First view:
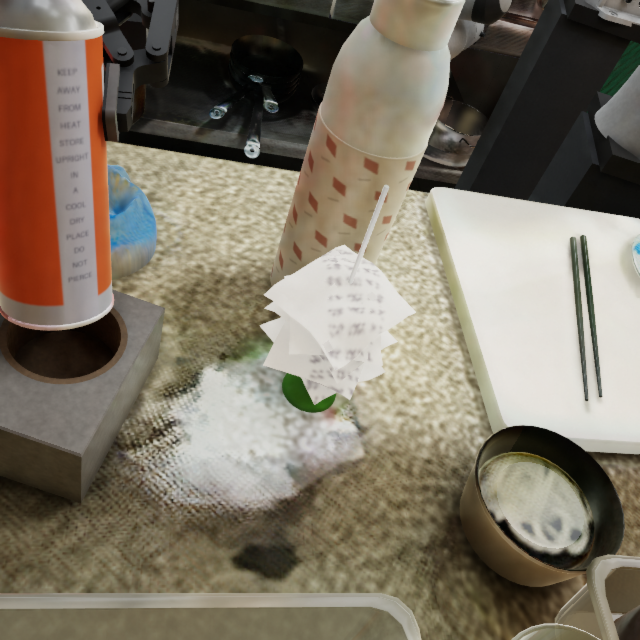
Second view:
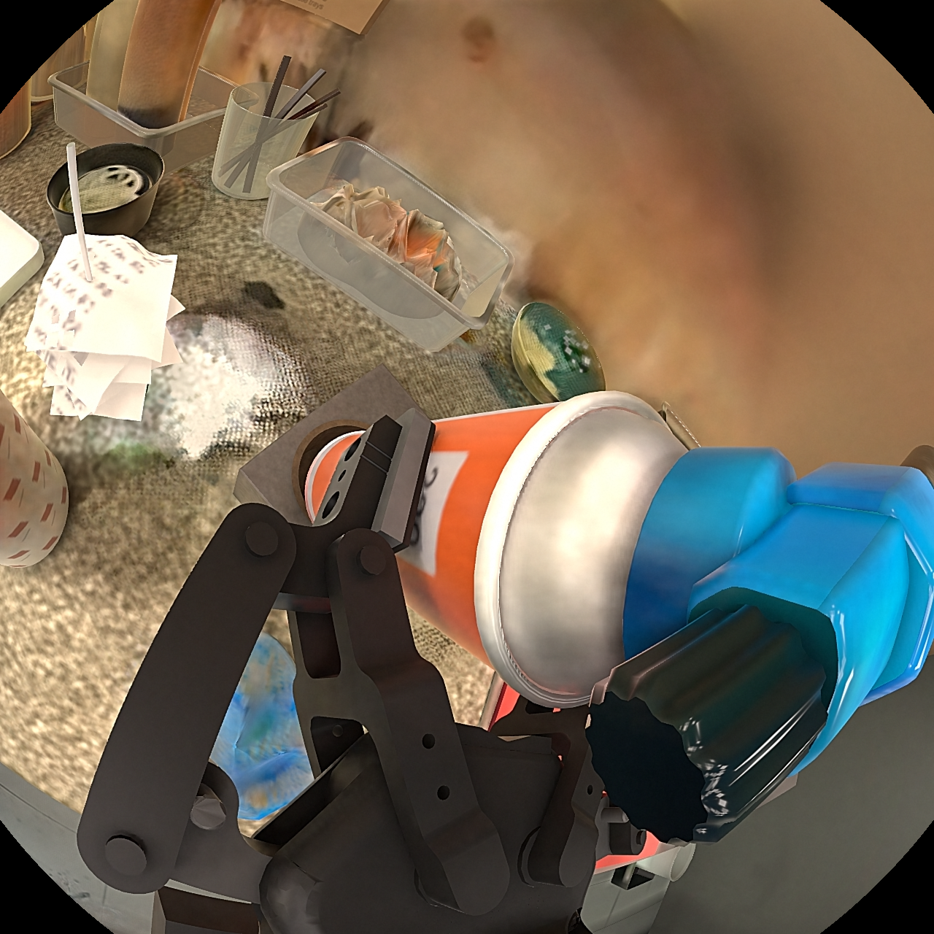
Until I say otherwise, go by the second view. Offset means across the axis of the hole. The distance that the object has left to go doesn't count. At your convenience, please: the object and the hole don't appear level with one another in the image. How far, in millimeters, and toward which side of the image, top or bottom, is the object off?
Toward the bottom, 12.2 mm
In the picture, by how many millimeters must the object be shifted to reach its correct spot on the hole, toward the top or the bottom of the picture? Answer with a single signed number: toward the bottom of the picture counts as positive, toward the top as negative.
-12.2 mm
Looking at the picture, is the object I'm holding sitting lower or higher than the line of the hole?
lower
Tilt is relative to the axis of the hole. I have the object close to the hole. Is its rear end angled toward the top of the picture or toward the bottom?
Bottom
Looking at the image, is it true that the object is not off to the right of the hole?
No
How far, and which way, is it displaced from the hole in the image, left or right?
1.3 mm right
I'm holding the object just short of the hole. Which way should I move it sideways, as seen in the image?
Left.
